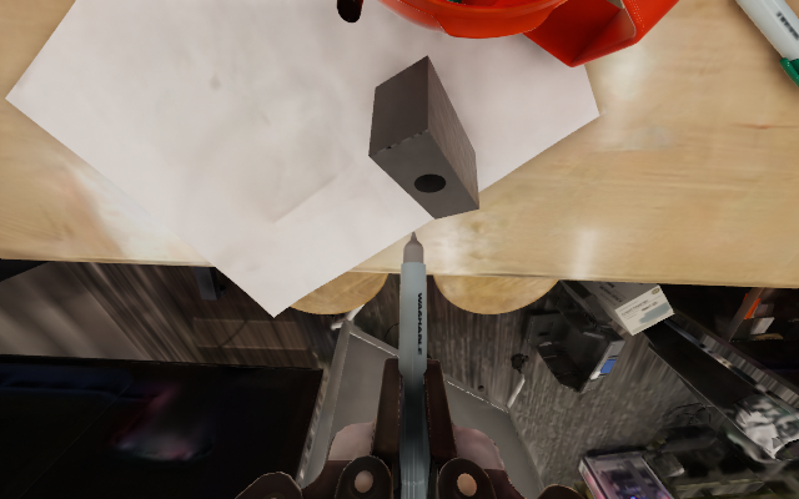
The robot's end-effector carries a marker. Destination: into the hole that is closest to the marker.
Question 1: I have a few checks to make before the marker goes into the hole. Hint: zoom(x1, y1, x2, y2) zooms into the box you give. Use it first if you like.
zoom(340, 60, 580, 300)
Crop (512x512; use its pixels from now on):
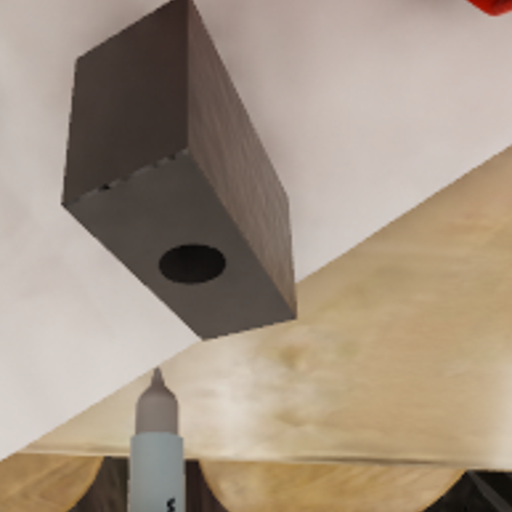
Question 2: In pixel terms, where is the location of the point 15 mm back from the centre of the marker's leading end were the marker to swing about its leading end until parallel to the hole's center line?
(156, 439)
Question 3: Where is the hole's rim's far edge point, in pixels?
(191, 284)
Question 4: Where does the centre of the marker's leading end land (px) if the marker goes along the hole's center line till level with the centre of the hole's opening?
(160, 247)
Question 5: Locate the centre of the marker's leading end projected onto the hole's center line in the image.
(192, 380)
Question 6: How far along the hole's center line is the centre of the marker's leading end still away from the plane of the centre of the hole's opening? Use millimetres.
28.8 mm
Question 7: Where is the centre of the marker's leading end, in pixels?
(157, 367)
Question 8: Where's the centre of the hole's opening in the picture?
(192, 265)
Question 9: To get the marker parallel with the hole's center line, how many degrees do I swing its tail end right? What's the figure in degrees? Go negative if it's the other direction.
0
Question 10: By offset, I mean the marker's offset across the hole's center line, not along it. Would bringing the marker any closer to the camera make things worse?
Yes
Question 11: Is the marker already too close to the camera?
Yes
